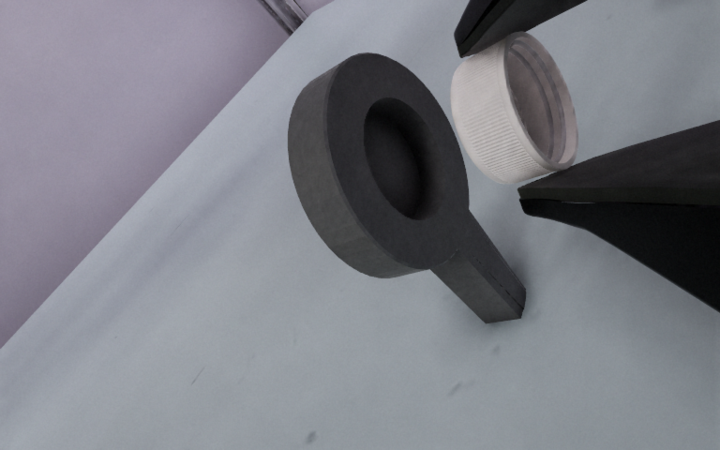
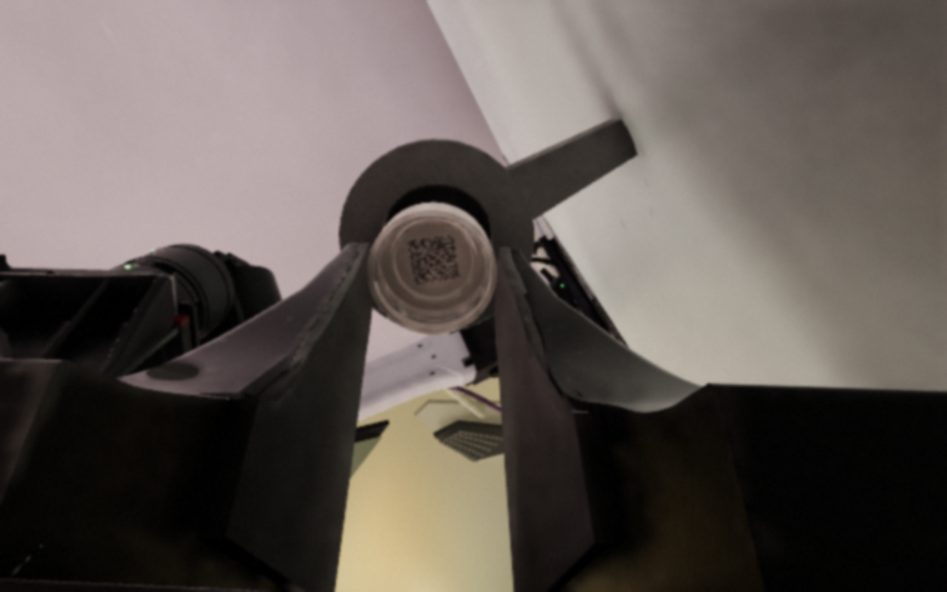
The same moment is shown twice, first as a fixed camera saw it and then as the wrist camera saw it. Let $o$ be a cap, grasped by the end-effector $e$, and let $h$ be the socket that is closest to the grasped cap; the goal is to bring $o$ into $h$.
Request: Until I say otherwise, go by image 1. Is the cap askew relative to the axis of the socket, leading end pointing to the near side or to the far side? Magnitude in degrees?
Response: 3° to the far side

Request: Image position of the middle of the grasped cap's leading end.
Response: [486, 123]

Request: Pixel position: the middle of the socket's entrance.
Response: [407, 158]

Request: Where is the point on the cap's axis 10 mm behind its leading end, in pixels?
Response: [526, 106]

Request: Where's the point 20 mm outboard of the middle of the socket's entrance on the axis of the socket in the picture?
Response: [475, 130]

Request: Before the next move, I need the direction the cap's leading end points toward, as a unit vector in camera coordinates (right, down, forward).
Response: [-0.69, 0.23, 0.68]

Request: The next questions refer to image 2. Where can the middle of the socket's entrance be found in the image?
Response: [437, 240]

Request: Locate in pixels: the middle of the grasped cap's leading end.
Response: [434, 258]

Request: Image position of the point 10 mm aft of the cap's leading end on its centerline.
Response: [432, 269]

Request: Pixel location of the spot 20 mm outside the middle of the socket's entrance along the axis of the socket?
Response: [435, 255]

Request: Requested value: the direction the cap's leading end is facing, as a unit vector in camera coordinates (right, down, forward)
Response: [-0.03, -0.32, 0.95]

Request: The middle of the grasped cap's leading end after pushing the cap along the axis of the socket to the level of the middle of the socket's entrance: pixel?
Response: [436, 241]

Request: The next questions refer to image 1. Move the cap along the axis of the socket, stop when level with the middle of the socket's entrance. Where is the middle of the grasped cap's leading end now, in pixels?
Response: [406, 157]

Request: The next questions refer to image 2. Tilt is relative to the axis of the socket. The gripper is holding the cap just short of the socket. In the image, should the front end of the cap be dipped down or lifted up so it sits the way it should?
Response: down

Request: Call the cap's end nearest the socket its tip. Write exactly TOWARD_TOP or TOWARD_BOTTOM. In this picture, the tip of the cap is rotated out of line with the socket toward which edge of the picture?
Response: TOWARD_TOP
